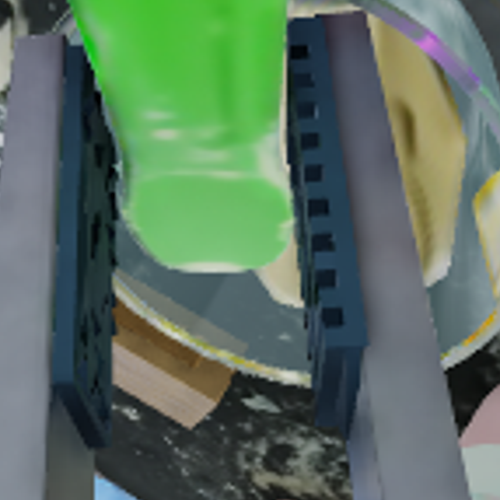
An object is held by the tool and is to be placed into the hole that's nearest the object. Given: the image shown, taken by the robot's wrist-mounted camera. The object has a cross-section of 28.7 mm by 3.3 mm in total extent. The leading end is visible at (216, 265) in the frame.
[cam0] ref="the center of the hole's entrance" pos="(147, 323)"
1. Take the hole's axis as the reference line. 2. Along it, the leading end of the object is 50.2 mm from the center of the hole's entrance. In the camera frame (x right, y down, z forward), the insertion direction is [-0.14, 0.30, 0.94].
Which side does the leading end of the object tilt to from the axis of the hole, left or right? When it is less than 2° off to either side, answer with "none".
Right

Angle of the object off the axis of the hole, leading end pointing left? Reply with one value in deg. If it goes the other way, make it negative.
-10

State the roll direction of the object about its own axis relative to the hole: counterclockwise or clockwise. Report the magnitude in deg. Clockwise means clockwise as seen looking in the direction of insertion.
30° counterclockwise

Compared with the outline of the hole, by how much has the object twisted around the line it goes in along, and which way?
Anticlockwise, 30°.

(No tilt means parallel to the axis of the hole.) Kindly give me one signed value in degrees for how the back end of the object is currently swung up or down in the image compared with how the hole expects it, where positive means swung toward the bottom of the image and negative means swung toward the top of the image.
+2°

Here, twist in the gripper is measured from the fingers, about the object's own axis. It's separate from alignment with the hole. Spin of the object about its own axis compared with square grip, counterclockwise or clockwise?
Clockwise

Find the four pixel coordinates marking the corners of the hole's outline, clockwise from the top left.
(99, 277), (211, 342), (196, 369), (83, 303)

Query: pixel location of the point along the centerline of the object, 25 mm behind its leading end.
(211, 231)

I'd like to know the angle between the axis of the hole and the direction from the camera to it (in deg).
13

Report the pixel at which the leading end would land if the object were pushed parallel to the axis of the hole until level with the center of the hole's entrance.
(189, 319)

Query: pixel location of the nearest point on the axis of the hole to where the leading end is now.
(163, 269)

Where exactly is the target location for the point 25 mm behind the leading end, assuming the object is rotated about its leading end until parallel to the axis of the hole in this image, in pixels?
(235, 226)
